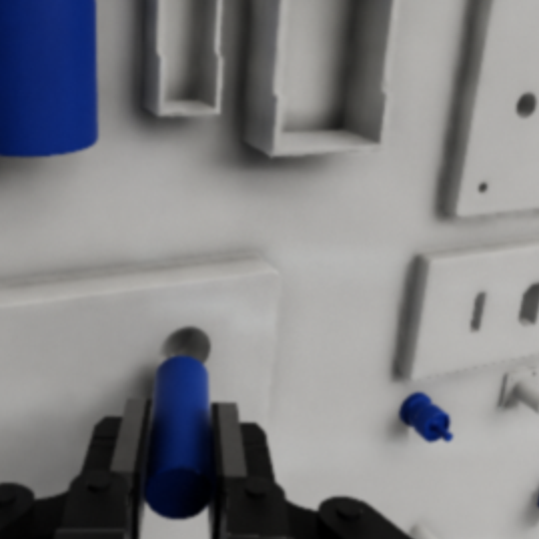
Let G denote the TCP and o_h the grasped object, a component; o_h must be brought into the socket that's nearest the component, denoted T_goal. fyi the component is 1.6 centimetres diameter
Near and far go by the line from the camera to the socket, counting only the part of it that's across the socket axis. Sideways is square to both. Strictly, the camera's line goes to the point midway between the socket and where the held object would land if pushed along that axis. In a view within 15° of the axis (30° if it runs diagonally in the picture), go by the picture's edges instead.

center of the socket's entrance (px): (184, 352)
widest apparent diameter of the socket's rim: 56 px
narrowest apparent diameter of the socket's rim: 44 px
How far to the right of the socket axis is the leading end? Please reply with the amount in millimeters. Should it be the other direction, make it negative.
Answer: -5.3
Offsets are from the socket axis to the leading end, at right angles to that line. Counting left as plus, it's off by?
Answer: 5.3 mm
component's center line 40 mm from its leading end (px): (179, 468)
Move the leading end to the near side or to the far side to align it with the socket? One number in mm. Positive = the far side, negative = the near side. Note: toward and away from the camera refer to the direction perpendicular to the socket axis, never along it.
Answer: -0.9
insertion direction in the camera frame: [-0.40, -0.32, 0.86]
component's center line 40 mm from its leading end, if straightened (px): (240, 458)
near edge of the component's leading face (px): (168, 357)
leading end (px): (181, 378)
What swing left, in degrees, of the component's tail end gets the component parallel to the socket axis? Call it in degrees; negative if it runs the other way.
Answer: -19
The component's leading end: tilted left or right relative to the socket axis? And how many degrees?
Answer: right, 19°
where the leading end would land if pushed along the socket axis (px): (172, 365)
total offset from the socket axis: 5.4 mm
